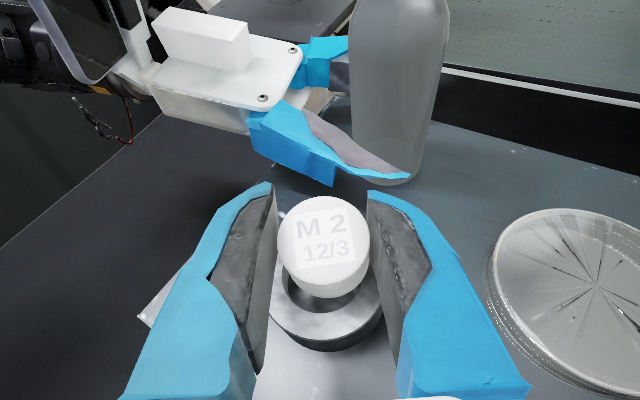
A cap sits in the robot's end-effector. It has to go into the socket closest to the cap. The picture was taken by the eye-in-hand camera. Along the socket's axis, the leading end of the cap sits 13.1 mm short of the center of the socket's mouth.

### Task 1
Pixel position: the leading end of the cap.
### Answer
[327, 255]
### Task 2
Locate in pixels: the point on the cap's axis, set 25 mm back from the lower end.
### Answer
[323, 238]
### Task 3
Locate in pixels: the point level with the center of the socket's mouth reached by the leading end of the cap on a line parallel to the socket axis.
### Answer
[330, 265]
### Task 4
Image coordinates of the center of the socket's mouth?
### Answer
[321, 270]
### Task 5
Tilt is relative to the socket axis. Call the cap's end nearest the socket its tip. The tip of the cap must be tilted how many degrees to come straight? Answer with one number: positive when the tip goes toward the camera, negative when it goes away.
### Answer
+9°
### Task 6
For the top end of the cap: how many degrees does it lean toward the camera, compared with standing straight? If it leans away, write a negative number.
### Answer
+9°
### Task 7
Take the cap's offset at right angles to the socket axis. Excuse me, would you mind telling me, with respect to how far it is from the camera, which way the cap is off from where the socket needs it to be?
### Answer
Too far from the camera
